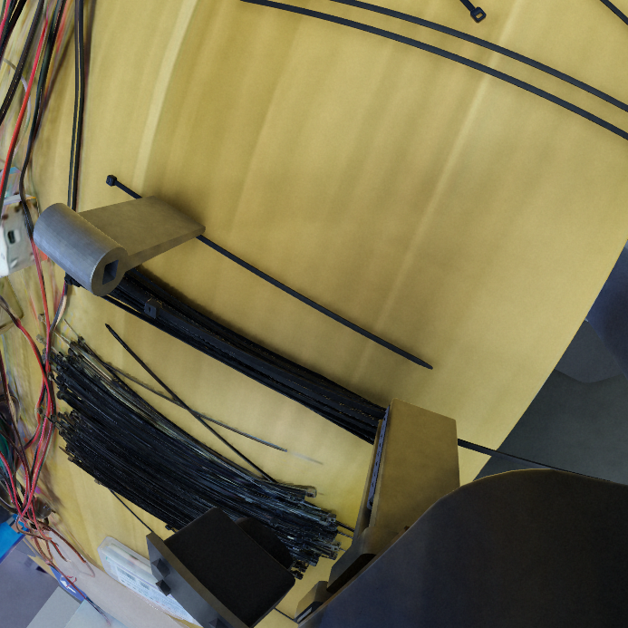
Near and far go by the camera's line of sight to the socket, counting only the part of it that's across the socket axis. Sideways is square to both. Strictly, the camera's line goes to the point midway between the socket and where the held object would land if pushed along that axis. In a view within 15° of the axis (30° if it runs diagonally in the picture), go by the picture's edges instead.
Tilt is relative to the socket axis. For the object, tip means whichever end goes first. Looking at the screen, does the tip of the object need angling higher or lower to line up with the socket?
Higher
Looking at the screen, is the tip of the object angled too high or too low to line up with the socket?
Too low
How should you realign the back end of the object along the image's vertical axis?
Tilt it down
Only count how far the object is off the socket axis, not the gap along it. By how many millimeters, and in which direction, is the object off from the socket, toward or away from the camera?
5.3 mm away from the camera
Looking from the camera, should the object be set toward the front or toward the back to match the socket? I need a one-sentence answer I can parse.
It should be set toward the front.
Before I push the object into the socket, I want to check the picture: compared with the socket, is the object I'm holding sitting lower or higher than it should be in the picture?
lower
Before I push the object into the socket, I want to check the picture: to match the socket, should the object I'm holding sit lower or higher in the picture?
higher
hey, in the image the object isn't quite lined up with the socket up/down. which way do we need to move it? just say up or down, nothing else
up
